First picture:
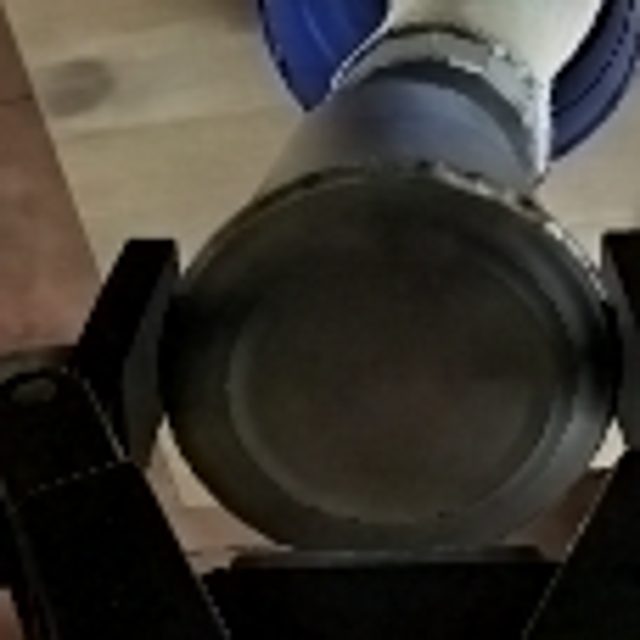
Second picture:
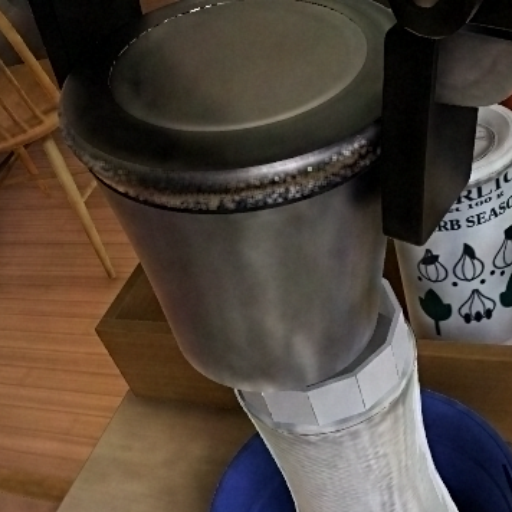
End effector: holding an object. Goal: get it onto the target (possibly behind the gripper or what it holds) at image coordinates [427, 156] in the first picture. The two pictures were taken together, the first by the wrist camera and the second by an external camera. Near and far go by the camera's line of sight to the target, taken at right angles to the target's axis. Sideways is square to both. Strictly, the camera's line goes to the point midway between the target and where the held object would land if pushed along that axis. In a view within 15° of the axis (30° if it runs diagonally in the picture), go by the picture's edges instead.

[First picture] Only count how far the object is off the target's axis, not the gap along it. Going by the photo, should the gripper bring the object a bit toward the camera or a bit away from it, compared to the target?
A bit toward the camera, 6.7 mm.
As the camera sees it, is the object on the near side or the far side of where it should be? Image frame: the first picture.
the far side
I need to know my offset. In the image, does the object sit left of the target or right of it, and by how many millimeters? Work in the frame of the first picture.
Left of it, 2.3 mm
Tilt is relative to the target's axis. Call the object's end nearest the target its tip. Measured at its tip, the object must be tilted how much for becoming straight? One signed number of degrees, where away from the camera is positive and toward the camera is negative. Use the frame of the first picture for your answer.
-5°
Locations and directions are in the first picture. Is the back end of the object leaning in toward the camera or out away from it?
toward
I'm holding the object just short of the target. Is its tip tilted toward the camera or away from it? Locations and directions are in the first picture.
Away from the camera.
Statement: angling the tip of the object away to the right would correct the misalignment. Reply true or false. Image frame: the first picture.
true
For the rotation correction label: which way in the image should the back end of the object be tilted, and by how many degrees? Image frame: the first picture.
Left, 9°
